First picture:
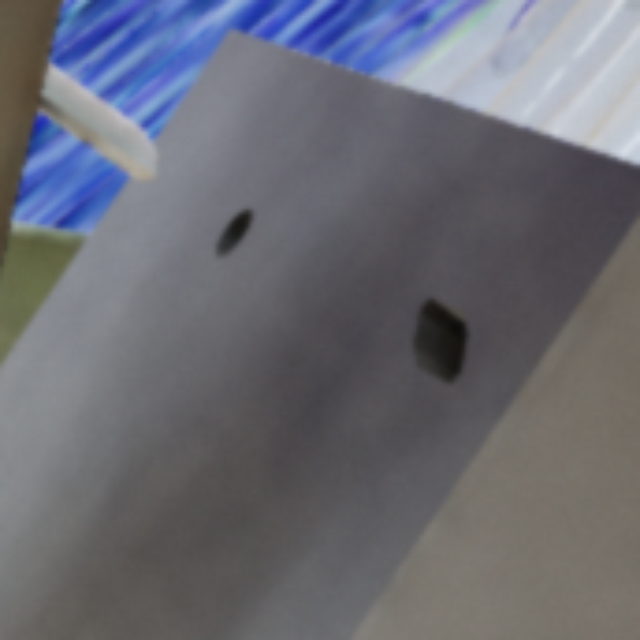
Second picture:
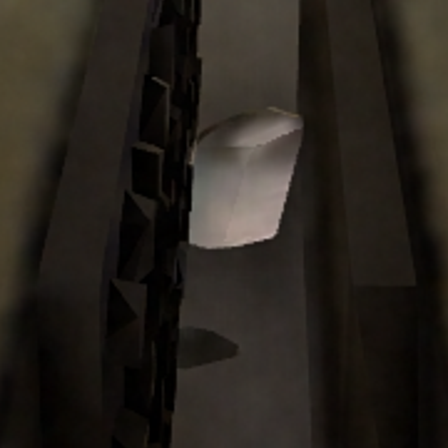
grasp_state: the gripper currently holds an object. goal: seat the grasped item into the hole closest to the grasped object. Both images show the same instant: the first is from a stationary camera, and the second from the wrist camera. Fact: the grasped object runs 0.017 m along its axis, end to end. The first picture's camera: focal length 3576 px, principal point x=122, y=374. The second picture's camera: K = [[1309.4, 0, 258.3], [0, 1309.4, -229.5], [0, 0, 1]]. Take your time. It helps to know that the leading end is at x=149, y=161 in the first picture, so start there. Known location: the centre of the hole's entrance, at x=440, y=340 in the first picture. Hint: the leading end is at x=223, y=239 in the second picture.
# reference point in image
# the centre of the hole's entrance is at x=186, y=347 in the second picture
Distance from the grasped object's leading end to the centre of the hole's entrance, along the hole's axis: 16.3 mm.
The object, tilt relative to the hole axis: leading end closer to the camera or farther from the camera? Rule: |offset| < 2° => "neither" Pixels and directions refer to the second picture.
neither
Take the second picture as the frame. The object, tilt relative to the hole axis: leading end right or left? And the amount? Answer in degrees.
0°
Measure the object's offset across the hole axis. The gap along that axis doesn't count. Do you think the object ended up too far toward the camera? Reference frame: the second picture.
No
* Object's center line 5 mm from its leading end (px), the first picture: x=63, y=100
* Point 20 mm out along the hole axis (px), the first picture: x=106, y=100
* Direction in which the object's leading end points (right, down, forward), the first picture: [0.78, 0.53, 0.32]
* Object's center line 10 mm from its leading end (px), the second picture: x=241, y=171
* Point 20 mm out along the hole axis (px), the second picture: x=214, y=233
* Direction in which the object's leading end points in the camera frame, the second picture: [-0.14, 0.70, 0.70]
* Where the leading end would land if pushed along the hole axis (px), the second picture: x=199, y=331
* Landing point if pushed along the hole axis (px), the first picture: x=417, y=352
